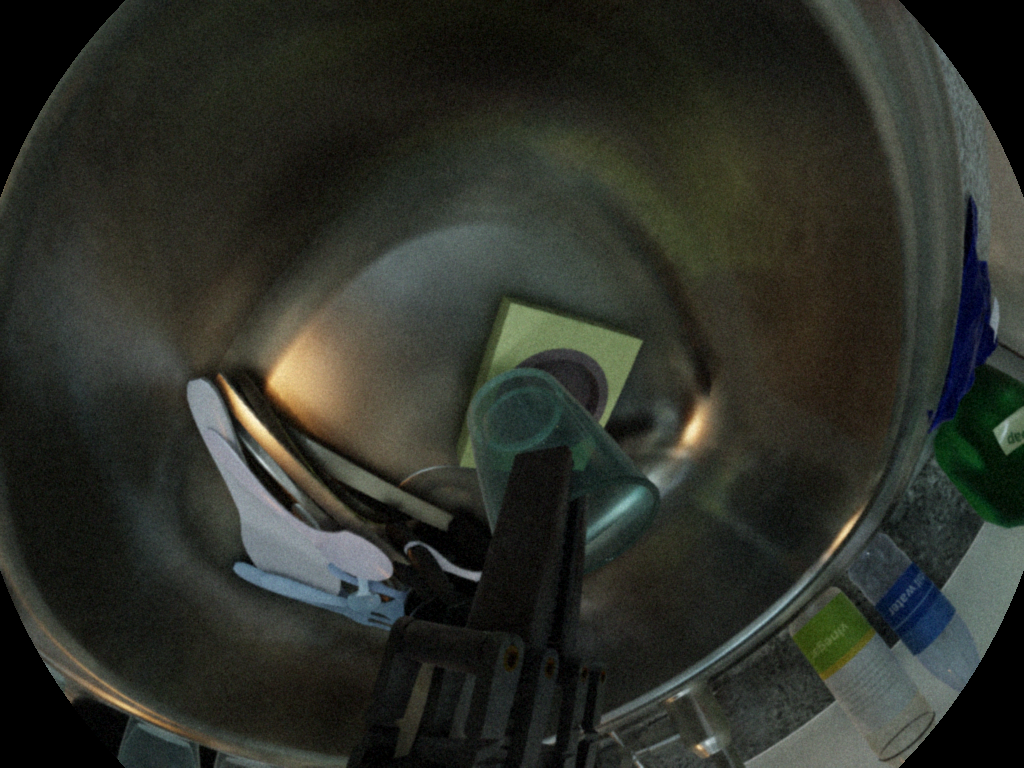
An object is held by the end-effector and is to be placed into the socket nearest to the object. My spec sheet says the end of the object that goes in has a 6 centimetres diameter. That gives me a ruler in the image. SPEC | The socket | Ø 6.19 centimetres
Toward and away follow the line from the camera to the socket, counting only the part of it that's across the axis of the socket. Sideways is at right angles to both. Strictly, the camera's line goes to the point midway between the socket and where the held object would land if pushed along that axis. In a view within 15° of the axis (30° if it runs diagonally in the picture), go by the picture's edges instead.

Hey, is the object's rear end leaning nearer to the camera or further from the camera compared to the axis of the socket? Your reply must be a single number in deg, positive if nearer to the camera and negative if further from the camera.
-7.7
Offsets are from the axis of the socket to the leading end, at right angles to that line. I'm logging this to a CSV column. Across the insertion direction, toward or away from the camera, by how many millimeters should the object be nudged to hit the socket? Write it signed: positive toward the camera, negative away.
-15.7
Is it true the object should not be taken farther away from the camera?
No
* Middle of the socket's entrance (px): (553, 406)
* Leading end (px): (516, 409)
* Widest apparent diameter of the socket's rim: 101 px
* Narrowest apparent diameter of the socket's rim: 81 px
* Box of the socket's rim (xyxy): [503, 358, 599, 447]
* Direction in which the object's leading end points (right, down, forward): [-0.30, -0.54, 0.79]
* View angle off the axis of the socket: 36.6°
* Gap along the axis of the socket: 5.9 mm
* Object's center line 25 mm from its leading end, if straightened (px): (528, 434)
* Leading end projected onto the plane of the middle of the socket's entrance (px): (513, 404)
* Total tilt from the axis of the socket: 7.7°
